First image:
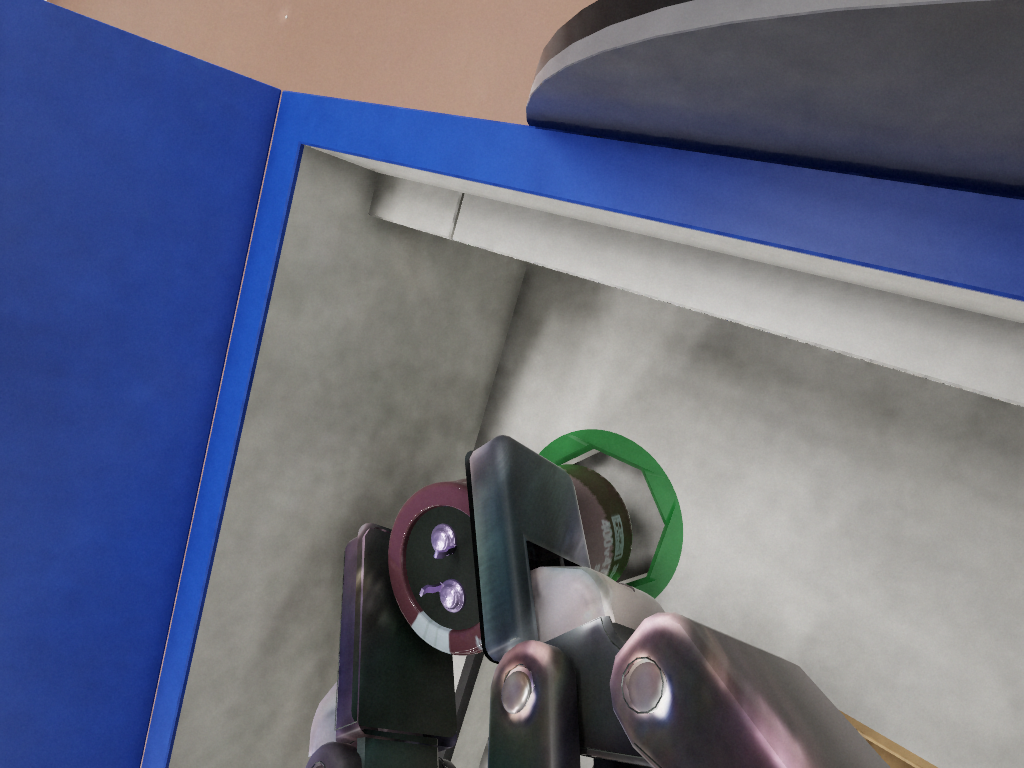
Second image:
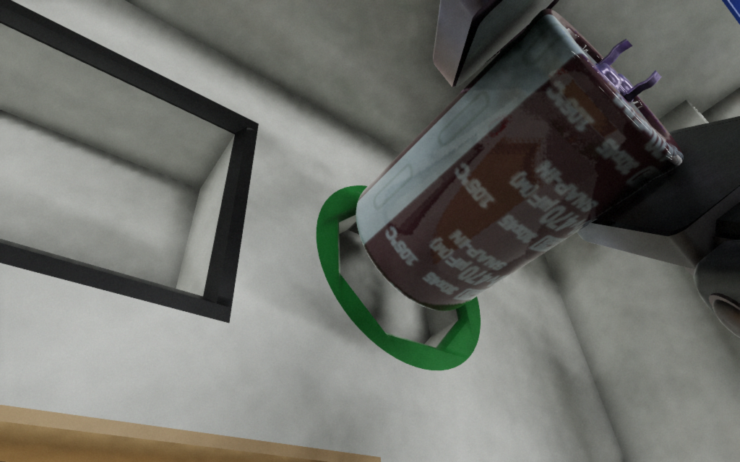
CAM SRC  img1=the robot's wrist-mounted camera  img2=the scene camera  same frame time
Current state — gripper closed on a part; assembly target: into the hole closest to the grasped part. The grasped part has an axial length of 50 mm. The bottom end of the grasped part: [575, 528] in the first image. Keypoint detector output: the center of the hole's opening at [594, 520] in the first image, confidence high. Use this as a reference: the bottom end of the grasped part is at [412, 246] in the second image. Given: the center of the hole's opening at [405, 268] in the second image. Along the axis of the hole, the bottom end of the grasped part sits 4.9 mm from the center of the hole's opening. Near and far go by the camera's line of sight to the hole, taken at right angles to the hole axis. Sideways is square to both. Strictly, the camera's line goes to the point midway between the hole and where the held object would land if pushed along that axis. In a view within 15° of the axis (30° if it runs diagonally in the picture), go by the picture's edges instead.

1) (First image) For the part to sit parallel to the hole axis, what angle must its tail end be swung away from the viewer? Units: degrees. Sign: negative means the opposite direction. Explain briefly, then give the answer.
Leading end at [575, 528]
50 mm back along its center line: [430, 573]
If it were straight, that would be at [432, 577]
The difference has a component of 0.3 px away from the viewer
At about 4.22 px/mm, that's 0.3 / 4.22 = 0.1 mm
Its tail end leans asin(0.1 / 50) = 0° that way
Answer: 0
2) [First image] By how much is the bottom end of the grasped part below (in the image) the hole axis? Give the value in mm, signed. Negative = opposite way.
0.3
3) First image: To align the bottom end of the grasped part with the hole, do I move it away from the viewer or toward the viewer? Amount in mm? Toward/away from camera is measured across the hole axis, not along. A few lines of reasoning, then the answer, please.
The first image: leading end at [575, 528], hole at [594, 520]
The second image: leading end at [412, 246], hole at [405, 268]
Let g be the gap along the axis, d the offset away from the first image's camera, and s the offset downward in the first image
s ≈ 0.3 mm
In the first image it looks 4.7 mm out along the axis: 0.5 g + 0.87 d = 4.7
In the second image it looks 3.9 mm out along the axis: 0.81 g + 0.03 d - 0.58 s = 3.9
Solving: g = 4.9 mm, d = 2.6 mm
Answer: toward, 2.6 mm
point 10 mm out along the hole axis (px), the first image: [573, 528]
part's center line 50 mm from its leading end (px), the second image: [641, 60]
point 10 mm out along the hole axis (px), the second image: [437, 243]
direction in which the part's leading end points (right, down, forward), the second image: [-0.60, 0.55, 0.57]
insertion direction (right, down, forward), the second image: [-0.60, 0.55, 0.59]
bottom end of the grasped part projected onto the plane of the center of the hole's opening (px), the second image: [397, 259]
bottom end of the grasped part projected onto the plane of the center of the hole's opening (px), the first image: [585, 525]
